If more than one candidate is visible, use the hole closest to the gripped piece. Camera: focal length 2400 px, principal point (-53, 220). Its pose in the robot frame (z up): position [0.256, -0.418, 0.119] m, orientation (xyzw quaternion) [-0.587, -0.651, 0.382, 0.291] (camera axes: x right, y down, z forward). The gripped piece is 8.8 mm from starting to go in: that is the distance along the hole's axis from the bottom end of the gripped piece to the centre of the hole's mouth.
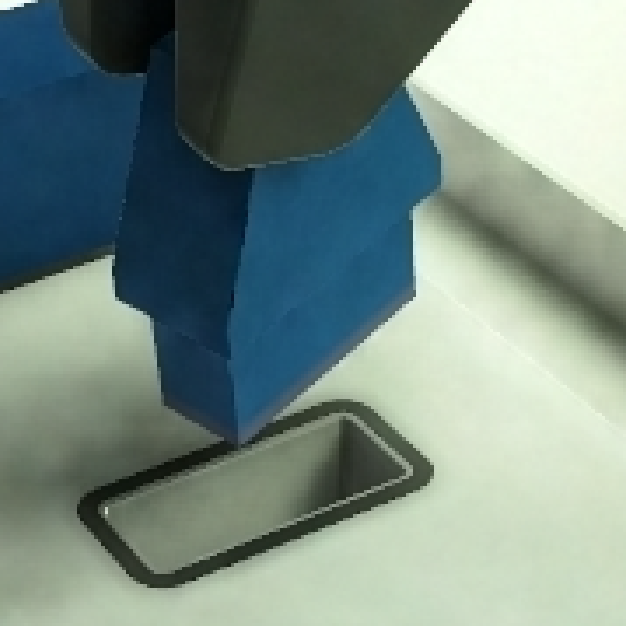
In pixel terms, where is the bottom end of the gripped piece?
(291, 349)

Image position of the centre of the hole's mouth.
(255, 489)

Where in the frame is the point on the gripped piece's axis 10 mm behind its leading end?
(280, 234)

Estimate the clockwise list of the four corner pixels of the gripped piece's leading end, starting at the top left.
(162, 404), (338, 257), (416, 295), (239, 448)

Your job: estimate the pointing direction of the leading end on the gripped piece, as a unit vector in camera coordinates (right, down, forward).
[0.16, 0.77, 0.62]

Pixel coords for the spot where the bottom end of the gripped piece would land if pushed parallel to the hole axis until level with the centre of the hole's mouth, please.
(290, 453)

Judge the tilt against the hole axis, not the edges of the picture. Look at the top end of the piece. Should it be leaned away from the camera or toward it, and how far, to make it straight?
Away from the camera, 7 degrees

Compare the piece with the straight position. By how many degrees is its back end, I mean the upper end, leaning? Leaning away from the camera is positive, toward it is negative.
-7°

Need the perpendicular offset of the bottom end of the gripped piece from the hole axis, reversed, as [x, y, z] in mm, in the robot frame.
[4.0, -2.2, 0.0]

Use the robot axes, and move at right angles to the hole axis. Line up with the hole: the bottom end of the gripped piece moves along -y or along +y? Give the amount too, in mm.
2.2 mm -y

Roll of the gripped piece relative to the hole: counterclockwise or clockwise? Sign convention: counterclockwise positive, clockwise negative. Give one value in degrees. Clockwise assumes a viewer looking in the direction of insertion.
16

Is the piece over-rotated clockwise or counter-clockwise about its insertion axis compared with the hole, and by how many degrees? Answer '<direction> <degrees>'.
counter-clockwise 16

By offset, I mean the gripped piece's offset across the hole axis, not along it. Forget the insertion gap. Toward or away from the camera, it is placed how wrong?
Too far away from the camera

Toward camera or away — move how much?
3.9 mm toward the camera.

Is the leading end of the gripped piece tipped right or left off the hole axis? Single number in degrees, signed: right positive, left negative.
4

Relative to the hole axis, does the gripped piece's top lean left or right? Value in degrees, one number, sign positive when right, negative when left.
-4

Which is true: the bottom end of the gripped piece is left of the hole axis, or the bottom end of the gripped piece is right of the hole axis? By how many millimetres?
2.3 mm right

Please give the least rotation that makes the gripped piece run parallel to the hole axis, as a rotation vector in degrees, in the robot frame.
[-4, -7, 0]
